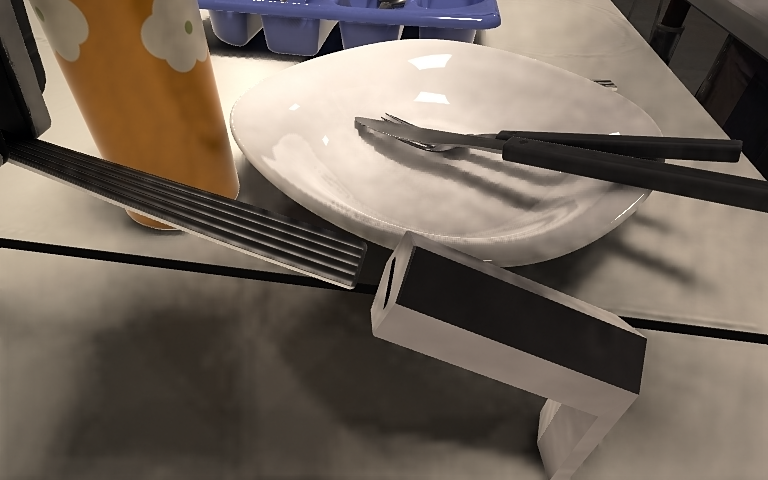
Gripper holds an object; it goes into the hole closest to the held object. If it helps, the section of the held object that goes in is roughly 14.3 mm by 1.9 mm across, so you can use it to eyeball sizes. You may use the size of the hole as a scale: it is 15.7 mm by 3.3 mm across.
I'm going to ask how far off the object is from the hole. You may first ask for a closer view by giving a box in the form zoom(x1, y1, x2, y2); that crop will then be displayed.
zoom(150, 100, 440, 390)
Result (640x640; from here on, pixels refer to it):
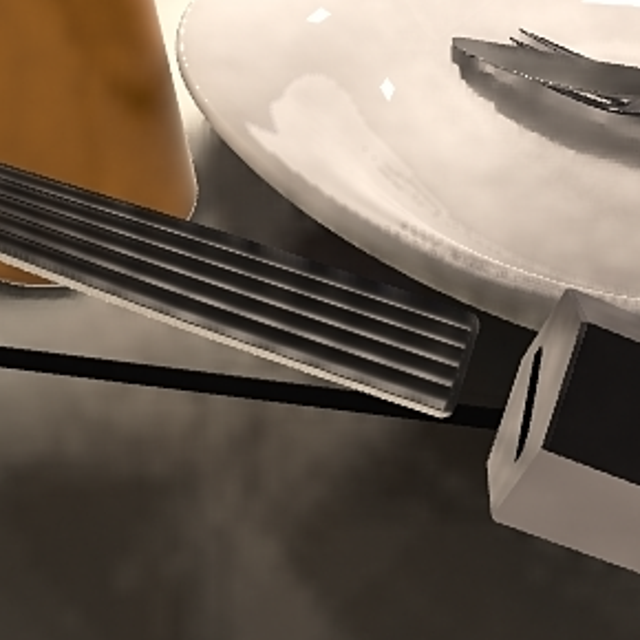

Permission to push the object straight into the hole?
No. Swing the object's back end 3° up in the image and 6° closer to the camera, pivoting on its leading end. Move the object 0.9 mm down in the image and 1.3 mm farther from the camera. Then push it straight in.

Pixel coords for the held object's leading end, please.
[467, 365]

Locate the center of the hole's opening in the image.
[530, 398]

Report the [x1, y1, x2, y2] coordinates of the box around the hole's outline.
[515, 345, 542, 462]

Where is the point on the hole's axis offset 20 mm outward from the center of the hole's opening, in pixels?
[353, 330]

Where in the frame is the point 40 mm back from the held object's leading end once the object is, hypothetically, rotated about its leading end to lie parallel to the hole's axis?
[88, 219]

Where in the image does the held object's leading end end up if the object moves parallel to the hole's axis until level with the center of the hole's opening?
[535, 391]

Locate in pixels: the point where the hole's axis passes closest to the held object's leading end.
[463, 372]
